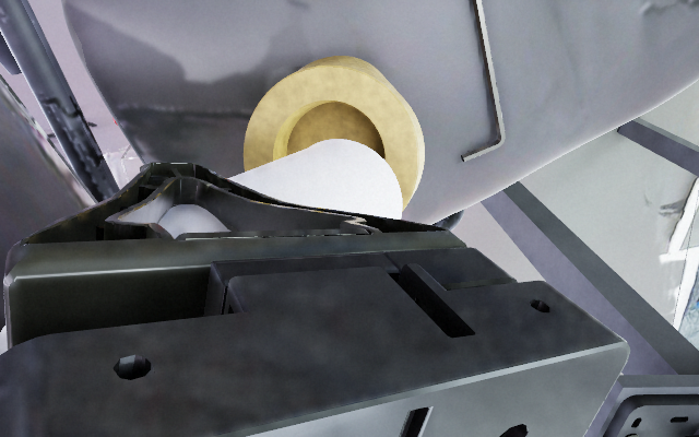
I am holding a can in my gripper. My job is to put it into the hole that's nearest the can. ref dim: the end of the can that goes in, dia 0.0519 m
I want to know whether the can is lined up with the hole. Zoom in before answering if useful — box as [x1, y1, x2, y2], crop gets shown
[170, 50, 500, 380]
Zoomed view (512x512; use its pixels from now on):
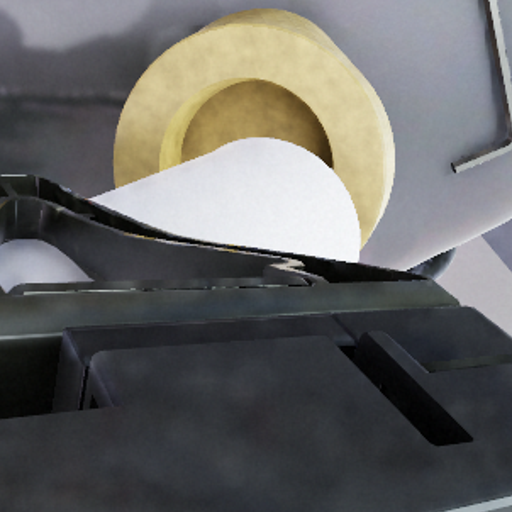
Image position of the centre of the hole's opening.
(244, 169)
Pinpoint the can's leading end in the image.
(268, 233)
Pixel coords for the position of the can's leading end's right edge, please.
(361, 241)
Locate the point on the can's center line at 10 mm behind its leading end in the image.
(253, 243)
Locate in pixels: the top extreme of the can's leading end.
(263, 136)
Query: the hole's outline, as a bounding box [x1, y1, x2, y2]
[159, 77, 333, 257]
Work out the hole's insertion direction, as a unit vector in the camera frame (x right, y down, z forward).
[0.21, -0.19, 0.96]
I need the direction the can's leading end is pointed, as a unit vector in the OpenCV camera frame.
[0.37, -0.29, 0.88]
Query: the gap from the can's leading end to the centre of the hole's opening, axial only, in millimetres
20.8 mm
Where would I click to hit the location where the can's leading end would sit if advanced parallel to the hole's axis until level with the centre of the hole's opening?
(284, 222)
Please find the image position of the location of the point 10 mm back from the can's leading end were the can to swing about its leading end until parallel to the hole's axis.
(259, 239)
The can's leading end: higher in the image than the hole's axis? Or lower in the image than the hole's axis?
lower
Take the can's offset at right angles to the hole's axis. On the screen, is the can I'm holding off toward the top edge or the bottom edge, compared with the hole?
bottom
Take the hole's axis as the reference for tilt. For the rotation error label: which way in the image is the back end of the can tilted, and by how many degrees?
Left, 10°
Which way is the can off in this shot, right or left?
It's off to the right.
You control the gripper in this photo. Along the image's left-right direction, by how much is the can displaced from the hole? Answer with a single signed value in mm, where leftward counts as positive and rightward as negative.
-11.8 mm
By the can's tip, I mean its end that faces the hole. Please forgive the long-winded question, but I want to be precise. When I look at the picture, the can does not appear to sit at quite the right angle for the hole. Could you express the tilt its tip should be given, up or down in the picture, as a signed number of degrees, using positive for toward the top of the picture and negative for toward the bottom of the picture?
-7°
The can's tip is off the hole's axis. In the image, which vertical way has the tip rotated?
Up
